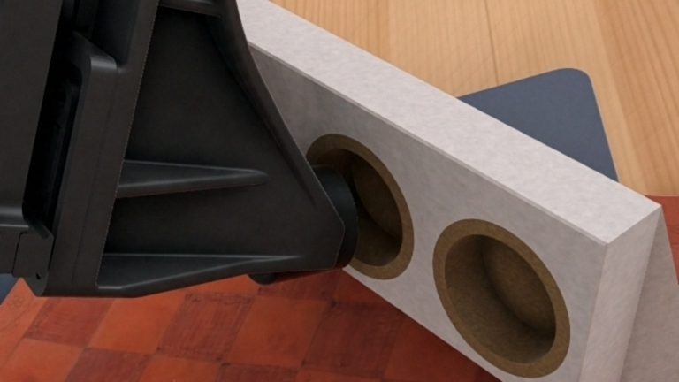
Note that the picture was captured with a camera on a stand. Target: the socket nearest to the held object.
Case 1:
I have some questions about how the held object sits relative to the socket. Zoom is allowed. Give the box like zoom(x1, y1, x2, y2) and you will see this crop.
zoom(220, 80, 440, 300)
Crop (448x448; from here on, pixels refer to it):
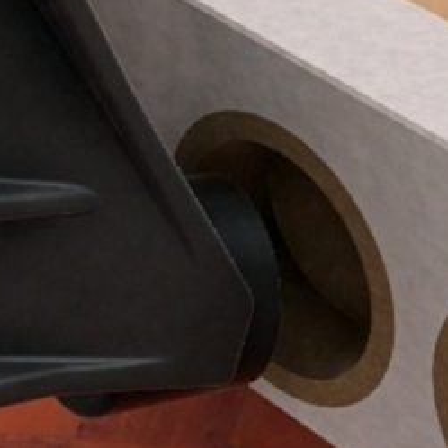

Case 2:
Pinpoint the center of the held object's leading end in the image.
[224, 279]

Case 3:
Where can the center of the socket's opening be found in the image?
[277, 261]

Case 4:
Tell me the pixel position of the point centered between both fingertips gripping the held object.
[175, 286]

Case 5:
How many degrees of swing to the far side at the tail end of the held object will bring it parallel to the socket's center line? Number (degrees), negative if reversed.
-1

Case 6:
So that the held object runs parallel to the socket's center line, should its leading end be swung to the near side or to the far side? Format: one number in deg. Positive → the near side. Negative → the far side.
-1

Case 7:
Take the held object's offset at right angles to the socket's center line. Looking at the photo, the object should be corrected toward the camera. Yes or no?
Yes

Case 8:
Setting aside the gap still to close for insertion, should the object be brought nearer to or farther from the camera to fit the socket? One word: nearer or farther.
nearer

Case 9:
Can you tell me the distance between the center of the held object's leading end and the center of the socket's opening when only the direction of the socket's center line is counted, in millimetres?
4

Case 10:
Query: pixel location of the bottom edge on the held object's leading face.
[252, 383]

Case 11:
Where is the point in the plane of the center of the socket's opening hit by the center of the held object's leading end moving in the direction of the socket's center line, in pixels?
[246, 267]

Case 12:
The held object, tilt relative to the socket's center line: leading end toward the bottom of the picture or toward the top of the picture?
Down

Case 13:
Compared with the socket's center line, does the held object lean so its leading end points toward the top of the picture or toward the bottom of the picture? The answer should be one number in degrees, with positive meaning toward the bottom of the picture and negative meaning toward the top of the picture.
16

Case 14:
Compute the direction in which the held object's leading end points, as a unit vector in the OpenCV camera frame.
[0.85, -0.14, 0.51]

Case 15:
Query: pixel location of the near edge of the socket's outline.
[345, 223]

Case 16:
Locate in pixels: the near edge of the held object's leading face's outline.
[275, 250]

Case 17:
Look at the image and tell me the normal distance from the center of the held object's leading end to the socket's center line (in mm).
7
